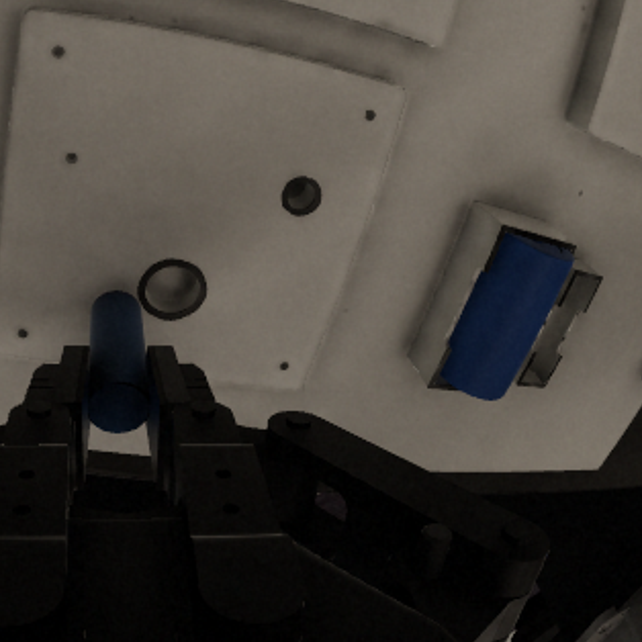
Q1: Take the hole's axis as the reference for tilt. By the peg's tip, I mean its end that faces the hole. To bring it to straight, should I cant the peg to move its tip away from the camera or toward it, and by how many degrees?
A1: Tip toward the camera, 4°
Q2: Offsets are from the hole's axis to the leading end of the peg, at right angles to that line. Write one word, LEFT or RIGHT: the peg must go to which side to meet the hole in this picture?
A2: RIGHT
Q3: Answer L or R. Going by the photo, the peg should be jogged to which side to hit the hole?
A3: R
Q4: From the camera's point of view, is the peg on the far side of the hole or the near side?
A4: The far side
